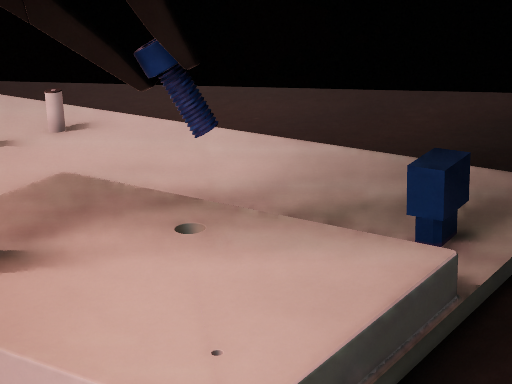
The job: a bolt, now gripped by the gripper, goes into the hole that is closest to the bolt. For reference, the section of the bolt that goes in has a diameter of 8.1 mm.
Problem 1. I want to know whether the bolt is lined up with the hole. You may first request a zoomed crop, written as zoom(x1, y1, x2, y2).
zoom(80, 20, 370, 310)
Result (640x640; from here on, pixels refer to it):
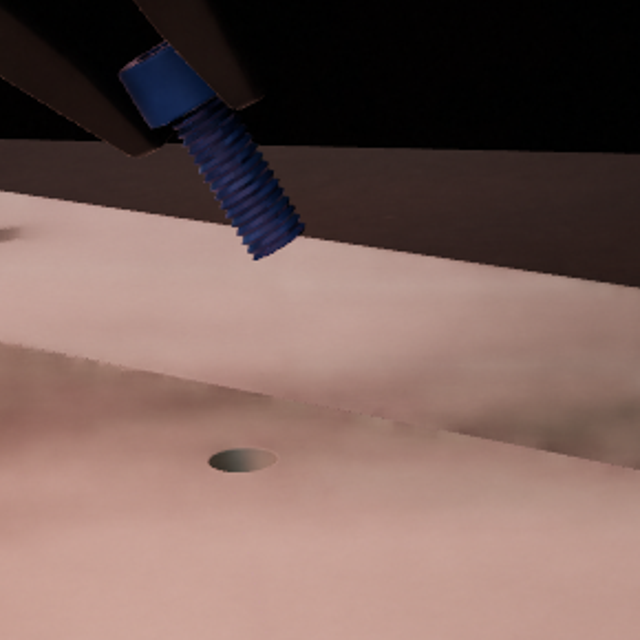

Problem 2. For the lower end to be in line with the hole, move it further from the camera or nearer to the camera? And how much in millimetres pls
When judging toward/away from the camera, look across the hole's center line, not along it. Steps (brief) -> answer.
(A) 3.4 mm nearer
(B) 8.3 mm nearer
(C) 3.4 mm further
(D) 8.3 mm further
Lower end at (279, 243), hole at (243, 459)
Gap along the axis ≈ 31.7 mm
Pushed straight in, it lands at (291, 479)
Its miss has a component of 22.7 px nearer to the camera
Scale that way ≈ 2.74 px/mm
Offset = 22.7 / 2.74 = 8.3 mm
Final answer: D

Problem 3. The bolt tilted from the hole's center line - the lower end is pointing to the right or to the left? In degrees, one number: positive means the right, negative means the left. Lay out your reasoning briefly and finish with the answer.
Lower end at (279, 243)
20 mm back along its center line: (196, 105)
If it were straight, that would be at (271, 85)
The difference has a component of 75.8 px to the left
At about 8.16 px/mm, that's 75.8 / 8.16 = 9.3 mm
Its rear end leans asin(9.3 / 20) = 28° that way, so its lower end points to the right
Final answer: +28
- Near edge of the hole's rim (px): (243, 471)
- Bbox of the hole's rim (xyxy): [209, 447, 276, 471]
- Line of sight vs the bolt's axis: 81°
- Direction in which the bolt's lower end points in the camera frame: [0.50, 0.83, 0.24]
